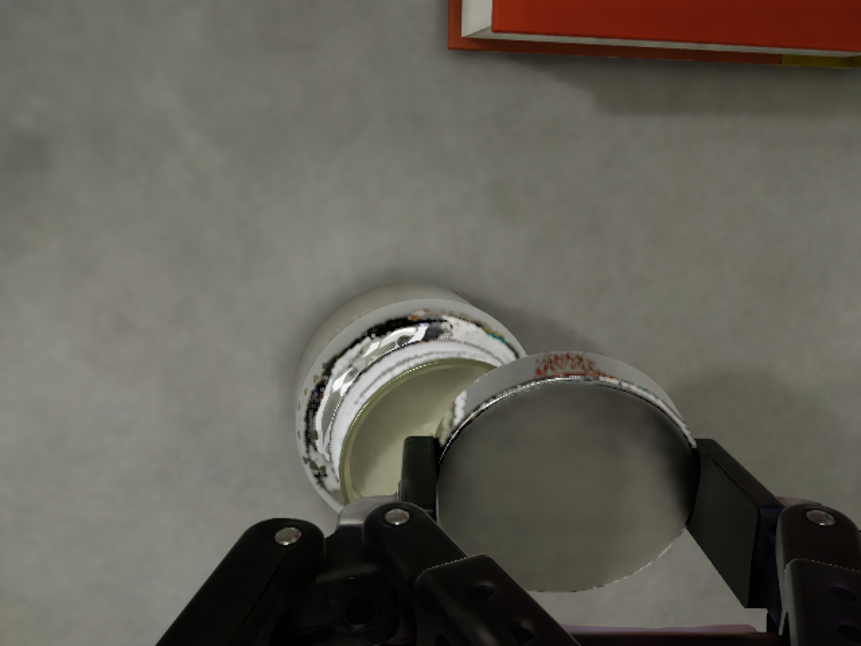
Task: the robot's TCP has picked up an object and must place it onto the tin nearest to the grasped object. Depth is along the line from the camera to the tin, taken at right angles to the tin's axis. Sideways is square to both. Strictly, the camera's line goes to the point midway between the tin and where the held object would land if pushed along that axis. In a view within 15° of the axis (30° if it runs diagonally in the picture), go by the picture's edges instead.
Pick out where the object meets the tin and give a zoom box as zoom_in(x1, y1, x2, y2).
zoom_in(310, 136, 820, 646)
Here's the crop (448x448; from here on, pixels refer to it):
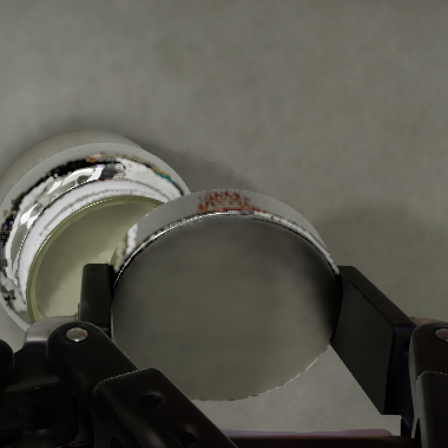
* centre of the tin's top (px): (121, 286)
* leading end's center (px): (216, 287)
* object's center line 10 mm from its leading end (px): (222, 310)
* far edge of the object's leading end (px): (267, 359)
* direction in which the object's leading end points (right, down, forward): [0.01, -0.42, 0.91]
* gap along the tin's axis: 24.0 mm
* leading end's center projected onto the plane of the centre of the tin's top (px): (184, 253)
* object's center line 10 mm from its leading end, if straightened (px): (232, 304)
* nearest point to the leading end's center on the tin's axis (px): (144, 325)
